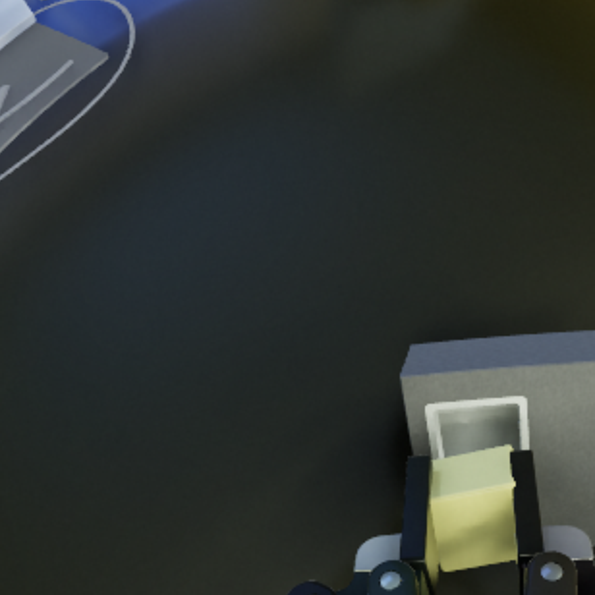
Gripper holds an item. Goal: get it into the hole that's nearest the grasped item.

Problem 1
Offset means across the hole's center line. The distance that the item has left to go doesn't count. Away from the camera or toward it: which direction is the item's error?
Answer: Away from the camera.
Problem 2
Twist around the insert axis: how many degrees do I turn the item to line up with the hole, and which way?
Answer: 8°, clockwise
